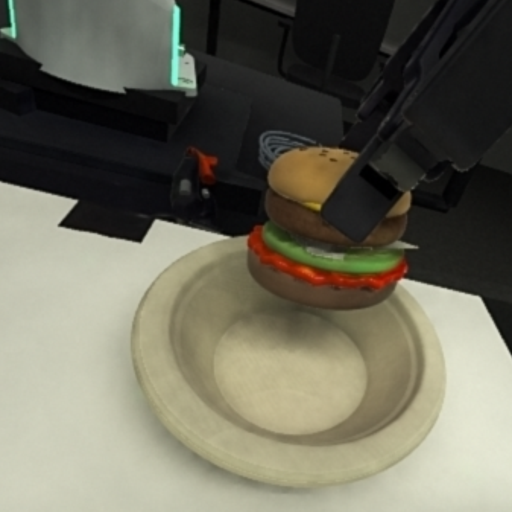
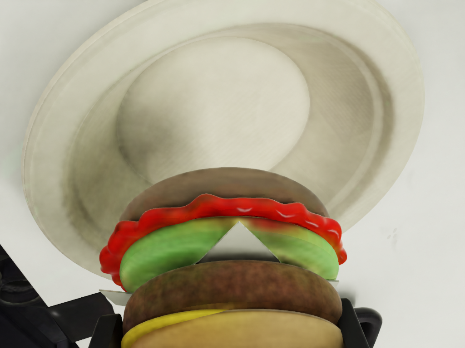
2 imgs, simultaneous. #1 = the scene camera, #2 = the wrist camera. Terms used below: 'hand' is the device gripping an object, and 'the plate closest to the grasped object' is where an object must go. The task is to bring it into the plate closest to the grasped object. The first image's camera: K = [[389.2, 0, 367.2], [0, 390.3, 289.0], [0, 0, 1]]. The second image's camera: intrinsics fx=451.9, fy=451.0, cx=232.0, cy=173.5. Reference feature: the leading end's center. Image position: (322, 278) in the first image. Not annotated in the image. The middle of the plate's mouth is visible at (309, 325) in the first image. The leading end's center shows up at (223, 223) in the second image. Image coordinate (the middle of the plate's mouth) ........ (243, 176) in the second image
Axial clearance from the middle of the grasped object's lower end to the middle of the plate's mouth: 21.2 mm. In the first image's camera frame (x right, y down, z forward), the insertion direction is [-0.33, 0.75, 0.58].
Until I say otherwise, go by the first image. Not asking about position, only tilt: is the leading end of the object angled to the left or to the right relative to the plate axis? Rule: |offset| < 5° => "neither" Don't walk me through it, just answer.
Right
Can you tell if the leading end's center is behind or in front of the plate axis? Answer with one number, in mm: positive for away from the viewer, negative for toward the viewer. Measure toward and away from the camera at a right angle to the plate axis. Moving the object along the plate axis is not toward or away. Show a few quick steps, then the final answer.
The first image: leading end at (322, 278), plate at (309, 325)
The second image: leading end at (223, 223), plate at (243, 176)
Let g be the gap along the axis, d the offset away from the first image's camera, and s the offset to the right in the first image
s ≈ -1.6 mm
In the first image it looks 24.7 mm out along the axis: 0.73 g + 0.68 d = 24.7
In the second image it looks 13.3 mm out along the axis: 0.75 g - 0.26 d - 0.61 s = 13.3
Solving: g = 21.2 mm, d = 13.6 mm
Final answer: +13.6
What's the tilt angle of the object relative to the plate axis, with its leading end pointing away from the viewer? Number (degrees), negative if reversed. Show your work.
If it were straight, the object would be seen about 54° from end-on
It's seen about 66° from end-on
Its rear end leans 66 - 54 = 12° away from the viewer, so its leading end points toward the viewer
Final answer: -12
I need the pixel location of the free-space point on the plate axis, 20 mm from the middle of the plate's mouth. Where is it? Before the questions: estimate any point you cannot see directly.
(319, 297)
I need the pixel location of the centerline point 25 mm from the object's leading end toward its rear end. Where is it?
(329, 232)
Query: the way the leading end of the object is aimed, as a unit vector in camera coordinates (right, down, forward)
[-0.19, 0.89, 0.41]
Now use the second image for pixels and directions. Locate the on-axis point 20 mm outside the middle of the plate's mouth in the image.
(258, 213)
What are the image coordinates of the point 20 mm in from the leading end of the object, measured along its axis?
(225, 275)
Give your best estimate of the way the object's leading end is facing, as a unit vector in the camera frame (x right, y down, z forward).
[-0.04, -0.80, 0.60]
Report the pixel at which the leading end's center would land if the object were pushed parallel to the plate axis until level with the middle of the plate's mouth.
(210, 182)
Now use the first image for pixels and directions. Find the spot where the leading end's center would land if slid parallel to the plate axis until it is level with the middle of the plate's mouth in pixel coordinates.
(312, 308)
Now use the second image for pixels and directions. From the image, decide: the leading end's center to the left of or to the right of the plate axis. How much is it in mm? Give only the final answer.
13.3 mm left
